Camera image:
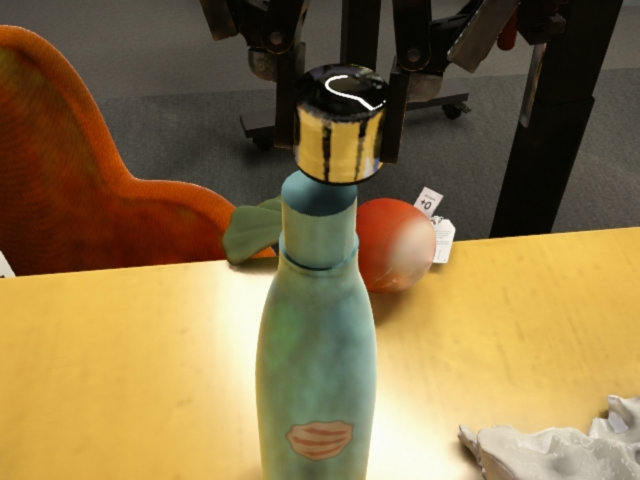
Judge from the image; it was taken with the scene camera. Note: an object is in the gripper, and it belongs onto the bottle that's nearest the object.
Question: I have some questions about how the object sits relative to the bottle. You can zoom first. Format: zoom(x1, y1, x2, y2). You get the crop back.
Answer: zoom(260, 40, 470, 250)
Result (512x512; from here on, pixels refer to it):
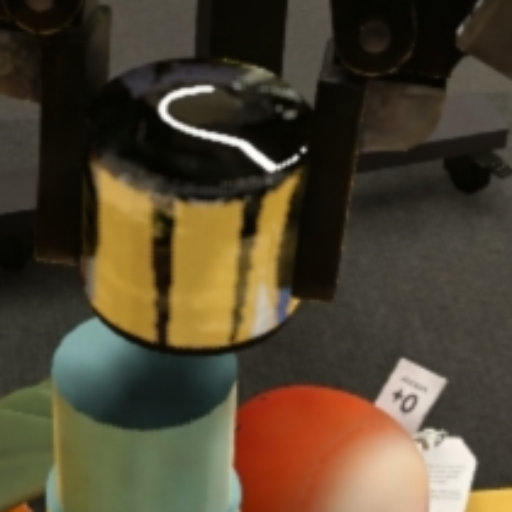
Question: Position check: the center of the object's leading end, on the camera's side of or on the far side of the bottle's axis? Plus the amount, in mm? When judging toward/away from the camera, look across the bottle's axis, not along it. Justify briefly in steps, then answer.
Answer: Lower end at [191, 286], bottle at [144, 365]
Gap along the axis ≈ 14.2 mm
Pushed straight on, it lands at [189, 349]
Its miss has a component of 17.7 px away from the camera
Scale that way ≈ 3.85 px/mm
Offset = 17.7 / 3.85 = 4.6 mm
Answer: 4.6 mm to the far side
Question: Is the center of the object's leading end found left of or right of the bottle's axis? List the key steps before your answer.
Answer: Lower end at [191, 286], bottle at [144, 365]
Gap along the axis ≈ 14.2 mm
Pushed straight on, it lands at [189, 349]
Its miss has a component of 44.1 px right
Scale that way ≈ 5.78 px/mm
Offset = 44.1 / 5.78 = 7.6 mm
Answer: right
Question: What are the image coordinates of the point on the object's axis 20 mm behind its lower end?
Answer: [196, 189]
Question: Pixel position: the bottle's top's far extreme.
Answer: [147, 305]
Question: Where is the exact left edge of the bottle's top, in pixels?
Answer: [51, 363]
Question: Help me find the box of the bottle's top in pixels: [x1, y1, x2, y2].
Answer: [51, 306, 237, 430]
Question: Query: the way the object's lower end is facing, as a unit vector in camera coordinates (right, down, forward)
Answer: [-0.02, 0.70, 0.71]
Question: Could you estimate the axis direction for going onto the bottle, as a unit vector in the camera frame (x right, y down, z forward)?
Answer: [-0.01, 0.70, 0.72]
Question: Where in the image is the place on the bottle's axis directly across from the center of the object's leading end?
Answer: [145, 302]
